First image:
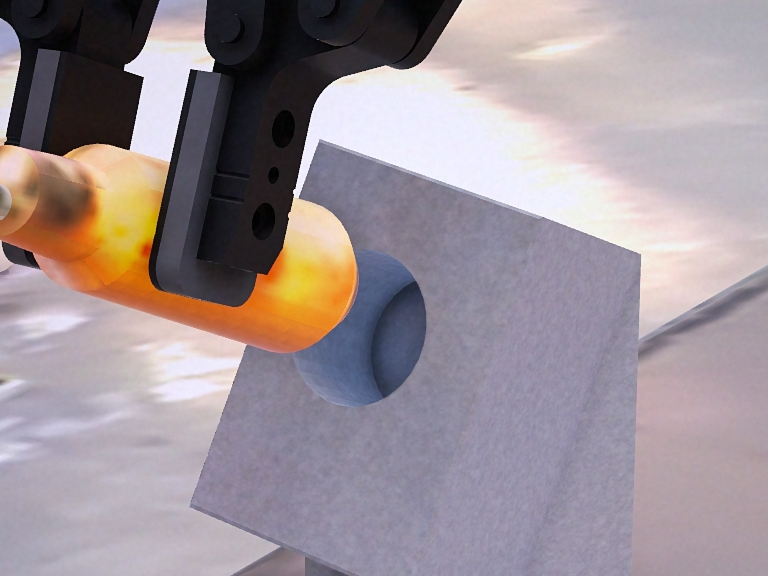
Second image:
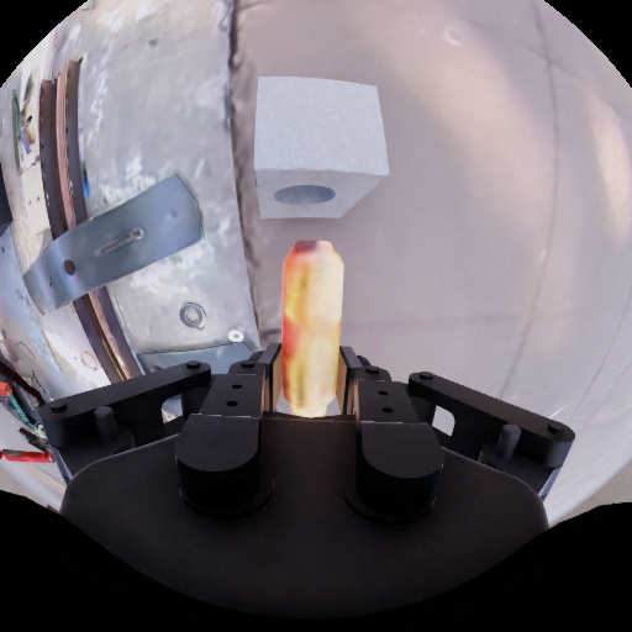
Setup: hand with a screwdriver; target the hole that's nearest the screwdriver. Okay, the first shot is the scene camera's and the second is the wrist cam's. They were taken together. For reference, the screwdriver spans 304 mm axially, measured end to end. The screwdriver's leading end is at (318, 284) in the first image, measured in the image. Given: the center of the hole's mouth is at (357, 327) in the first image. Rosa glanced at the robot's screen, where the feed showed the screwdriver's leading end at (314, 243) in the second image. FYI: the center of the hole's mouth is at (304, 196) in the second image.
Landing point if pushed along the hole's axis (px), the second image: (312, 191)
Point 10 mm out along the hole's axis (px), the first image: (333, 321)
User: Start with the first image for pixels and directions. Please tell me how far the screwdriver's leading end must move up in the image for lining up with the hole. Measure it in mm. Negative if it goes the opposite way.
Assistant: -6
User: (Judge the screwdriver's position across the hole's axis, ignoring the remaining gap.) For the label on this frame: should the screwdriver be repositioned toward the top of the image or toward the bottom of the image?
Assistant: Bottom
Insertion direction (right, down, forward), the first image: [0.46, 0.14, 0.88]
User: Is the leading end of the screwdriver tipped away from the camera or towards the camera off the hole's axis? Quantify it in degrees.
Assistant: Towards, 4.5 degrees
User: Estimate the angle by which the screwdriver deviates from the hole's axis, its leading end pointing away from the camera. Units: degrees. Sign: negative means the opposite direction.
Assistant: -4.5
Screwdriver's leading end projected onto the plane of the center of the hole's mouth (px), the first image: (379, 302)
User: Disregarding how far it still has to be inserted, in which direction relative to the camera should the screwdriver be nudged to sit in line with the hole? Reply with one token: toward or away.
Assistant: away
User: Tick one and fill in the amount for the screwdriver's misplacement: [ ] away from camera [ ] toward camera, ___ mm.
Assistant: Toward camera, 3 mm
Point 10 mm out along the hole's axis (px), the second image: (305, 215)
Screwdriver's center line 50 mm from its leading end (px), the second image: (309, 350)
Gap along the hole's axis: 25 mm
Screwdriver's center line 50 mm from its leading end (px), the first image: (163, 241)
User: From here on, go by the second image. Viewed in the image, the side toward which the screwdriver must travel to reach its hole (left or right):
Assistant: Left
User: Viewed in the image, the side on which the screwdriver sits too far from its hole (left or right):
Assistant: Right
